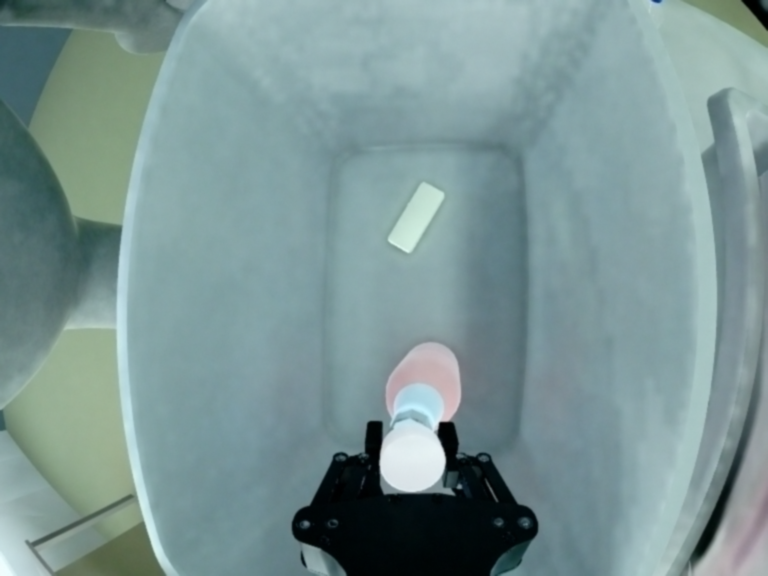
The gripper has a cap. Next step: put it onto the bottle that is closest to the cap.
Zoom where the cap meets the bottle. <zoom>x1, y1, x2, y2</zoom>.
<zoom>360, 400, 460, 500</zoom>
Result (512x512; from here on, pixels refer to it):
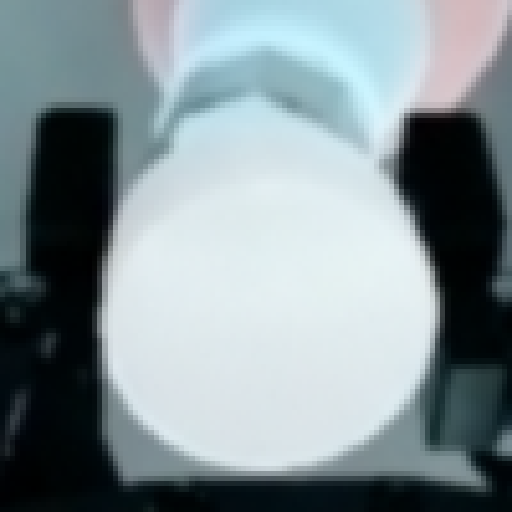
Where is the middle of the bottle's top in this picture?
x=249, y=187
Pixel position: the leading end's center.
x=261, y=265
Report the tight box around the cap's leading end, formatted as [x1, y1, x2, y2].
[105, 121, 416, 401]
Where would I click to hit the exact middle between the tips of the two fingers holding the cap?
x=257, y=194
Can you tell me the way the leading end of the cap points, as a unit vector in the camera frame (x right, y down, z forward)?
[0.02, 0.11, 0.99]
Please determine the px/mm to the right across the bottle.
9.2
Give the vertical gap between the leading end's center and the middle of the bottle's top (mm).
22.2 mm
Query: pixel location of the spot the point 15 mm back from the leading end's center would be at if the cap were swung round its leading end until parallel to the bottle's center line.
x=241, y=332
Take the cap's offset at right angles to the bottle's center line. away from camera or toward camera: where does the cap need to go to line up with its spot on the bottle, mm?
away from camera, 1.8 mm
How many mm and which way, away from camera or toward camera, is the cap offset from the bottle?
1.8 mm toward the camera.
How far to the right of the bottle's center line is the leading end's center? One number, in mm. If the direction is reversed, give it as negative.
3.6
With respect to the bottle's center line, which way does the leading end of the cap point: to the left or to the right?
left
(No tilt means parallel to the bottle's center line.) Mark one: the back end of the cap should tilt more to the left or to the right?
left
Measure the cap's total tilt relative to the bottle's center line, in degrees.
10 degrees
